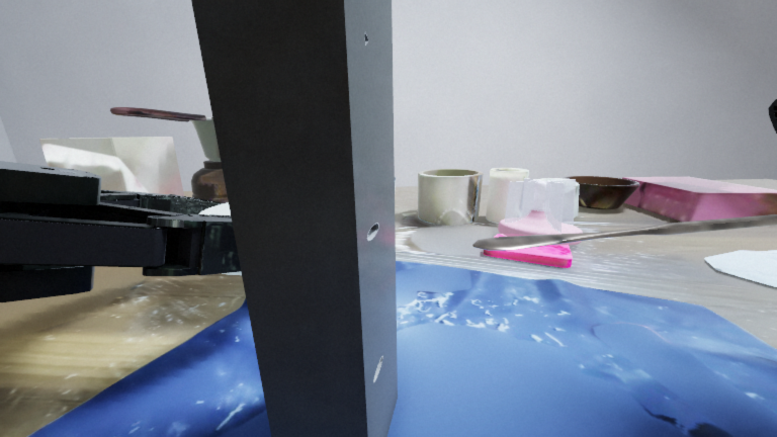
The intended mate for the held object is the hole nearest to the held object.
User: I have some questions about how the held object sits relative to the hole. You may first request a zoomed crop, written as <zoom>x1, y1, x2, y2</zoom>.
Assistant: <zoom>320, 110, 610, 400</zoom>
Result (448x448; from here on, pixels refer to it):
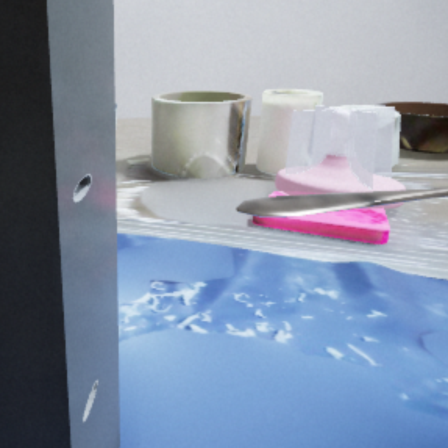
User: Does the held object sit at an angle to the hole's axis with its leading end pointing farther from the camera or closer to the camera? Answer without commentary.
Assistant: closer
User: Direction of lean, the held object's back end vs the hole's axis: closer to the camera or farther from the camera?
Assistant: farther
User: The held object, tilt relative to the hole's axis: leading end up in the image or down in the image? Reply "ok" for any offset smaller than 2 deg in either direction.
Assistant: down
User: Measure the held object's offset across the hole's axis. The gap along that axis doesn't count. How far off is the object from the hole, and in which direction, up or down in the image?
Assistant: 2 mm down
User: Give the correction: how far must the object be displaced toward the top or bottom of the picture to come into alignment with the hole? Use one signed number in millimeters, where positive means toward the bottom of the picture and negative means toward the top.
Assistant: -2 mm
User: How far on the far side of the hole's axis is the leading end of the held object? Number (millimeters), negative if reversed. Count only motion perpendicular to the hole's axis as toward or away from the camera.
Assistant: 0
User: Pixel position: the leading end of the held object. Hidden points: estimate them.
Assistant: [237, 210]
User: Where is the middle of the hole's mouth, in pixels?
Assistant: [83, 187]
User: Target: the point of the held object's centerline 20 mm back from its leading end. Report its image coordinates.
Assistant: [332, 201]
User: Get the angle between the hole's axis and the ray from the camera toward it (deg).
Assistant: 73
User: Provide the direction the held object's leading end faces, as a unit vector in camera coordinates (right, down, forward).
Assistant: [-0.98, 0.06, -0.19]
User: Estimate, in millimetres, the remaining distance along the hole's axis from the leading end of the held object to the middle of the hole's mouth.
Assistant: 30 mm
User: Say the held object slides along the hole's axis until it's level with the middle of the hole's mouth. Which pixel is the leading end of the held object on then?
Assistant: [82, 198]
